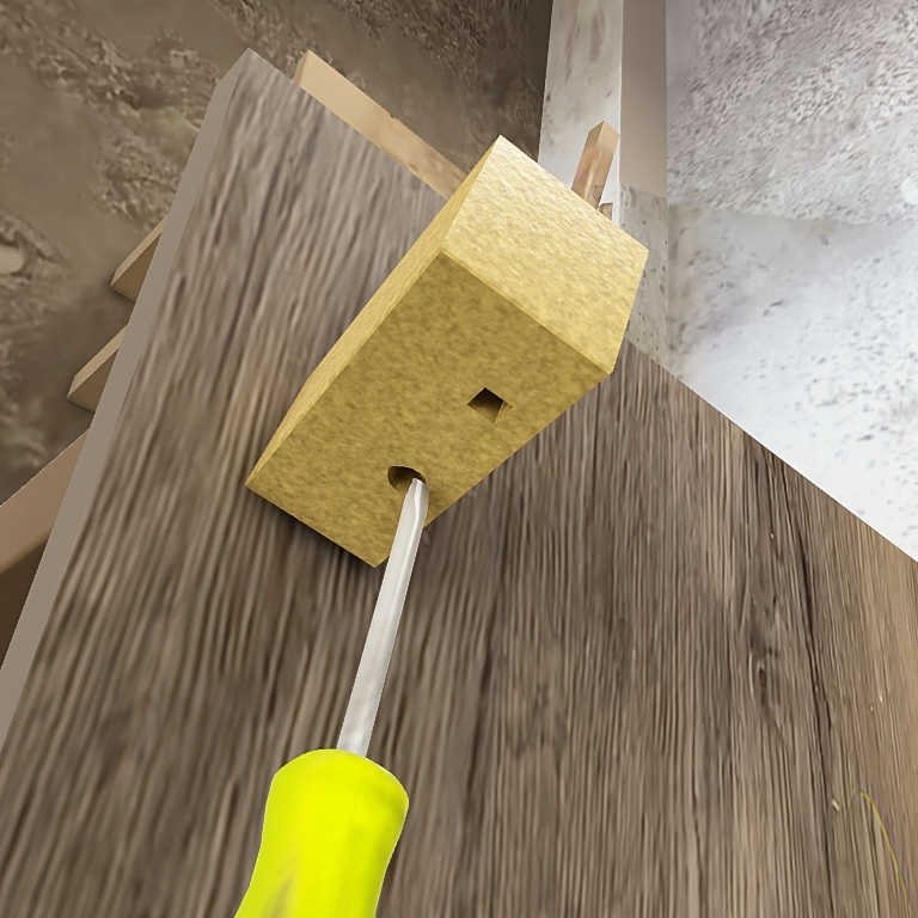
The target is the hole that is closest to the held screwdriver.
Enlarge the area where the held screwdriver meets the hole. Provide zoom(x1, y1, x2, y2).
zoom(350, 420, 500, 570)
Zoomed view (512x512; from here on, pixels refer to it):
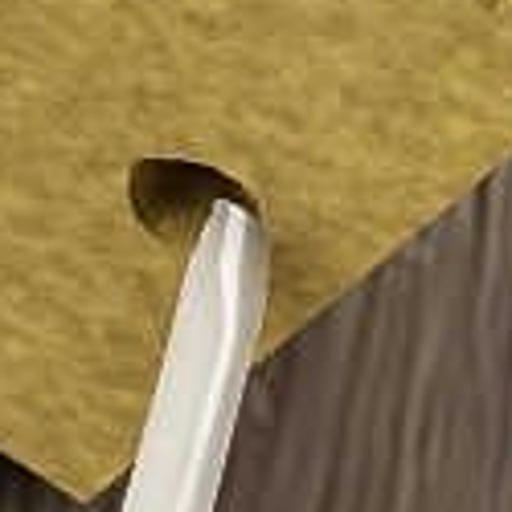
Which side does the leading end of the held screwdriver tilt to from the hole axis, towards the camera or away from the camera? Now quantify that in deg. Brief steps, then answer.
Leading end at (244, 219)
20 mm back along its center line: (187, 434)
If it were straight, that would be at (139, 457)
The difference has a component of 34.4 px towards the camera
At about 9.33 px/mm, that's 34.4 / 9.33 = 3.7 mm
Its back end leans asin(3.7 / 20) = 11° that way, so its leading end points away from the camera
Answer: Away, 11 degrees
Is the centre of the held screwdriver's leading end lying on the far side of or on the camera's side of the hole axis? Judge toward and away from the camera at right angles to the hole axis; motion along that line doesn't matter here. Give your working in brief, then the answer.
Leading end at (244, 219), hole at (195, 210)
Gap along the axis ≈ 0.8 mm
Pushed straight in, it lands at (248, 210)
Its miss has a component of 20.6 px towards the camera
Scale that way ≈ 9.51 px/mm
Offset = 20.6 / 9.51 = 2.2 mm
Answer: Camera's side
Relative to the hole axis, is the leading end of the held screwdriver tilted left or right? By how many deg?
Left, 6 degrees
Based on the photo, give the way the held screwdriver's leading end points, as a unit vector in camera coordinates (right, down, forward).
[0.14, -0.62, 0.77]
